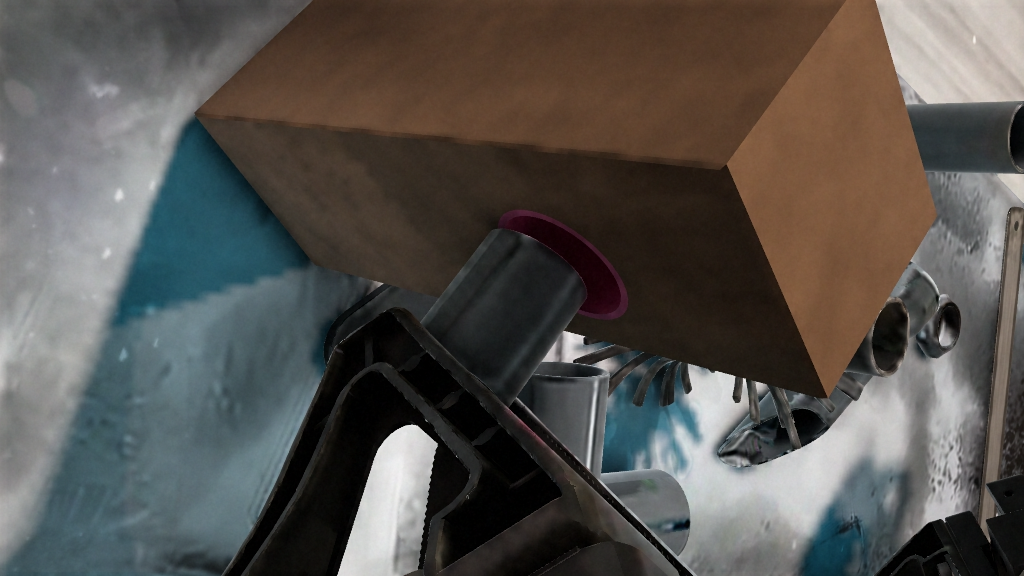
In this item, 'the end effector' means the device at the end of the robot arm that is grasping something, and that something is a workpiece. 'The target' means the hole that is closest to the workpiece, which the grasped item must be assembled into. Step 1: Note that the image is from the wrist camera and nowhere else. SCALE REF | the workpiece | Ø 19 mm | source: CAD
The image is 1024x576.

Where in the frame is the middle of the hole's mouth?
(561, 266)
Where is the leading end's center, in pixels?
(539, 263)
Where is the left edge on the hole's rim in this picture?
(506, 223)
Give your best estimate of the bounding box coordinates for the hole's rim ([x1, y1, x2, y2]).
[504, 215, 620, 314]
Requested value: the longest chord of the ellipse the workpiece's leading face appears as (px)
117
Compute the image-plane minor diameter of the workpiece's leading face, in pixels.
42
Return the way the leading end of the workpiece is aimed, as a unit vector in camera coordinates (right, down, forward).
[0.57, -0.76, 0.33]
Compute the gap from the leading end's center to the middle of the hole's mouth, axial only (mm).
0.7
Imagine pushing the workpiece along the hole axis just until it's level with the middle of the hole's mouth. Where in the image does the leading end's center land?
(542, 260)
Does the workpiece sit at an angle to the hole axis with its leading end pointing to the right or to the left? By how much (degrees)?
2° left
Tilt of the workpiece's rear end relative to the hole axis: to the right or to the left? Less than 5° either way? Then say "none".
none
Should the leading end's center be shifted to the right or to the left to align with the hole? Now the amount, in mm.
3.1 mm right
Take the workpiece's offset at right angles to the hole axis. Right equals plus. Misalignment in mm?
-3.1 mm
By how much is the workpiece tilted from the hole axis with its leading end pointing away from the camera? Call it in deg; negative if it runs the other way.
-4
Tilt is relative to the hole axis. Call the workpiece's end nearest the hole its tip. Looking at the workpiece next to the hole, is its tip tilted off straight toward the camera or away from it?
Its tip is tilted off toward the camera.
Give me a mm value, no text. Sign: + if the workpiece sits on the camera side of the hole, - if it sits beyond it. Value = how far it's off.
-2.6
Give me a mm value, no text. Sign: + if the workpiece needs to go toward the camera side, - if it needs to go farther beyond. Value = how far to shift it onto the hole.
2.6
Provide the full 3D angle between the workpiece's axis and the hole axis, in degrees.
4
